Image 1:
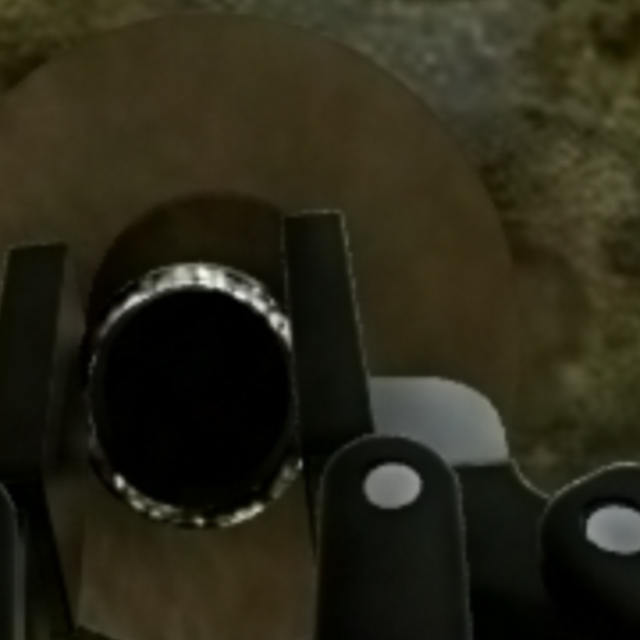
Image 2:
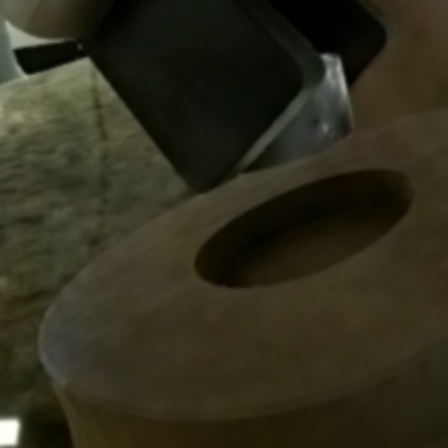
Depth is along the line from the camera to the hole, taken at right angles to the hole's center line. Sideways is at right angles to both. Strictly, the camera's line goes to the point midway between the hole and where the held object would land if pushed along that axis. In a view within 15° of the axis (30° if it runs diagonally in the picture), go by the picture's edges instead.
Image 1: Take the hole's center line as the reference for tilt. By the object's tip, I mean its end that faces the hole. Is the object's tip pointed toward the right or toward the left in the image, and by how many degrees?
Toward the right, 8°

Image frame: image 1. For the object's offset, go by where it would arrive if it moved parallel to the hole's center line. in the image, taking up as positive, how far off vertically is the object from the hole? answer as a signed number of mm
-5.3 mm

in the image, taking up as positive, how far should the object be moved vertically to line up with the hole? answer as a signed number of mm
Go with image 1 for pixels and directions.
+5.3 mm

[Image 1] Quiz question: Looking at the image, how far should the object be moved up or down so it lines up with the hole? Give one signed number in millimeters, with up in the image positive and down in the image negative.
+5.3 mm

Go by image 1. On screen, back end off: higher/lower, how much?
Higher, 4°

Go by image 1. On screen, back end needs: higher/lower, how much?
Lower, 4°

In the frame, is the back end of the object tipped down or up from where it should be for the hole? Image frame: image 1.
up

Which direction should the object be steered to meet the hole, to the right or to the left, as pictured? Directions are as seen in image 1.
It should be steered to the right.
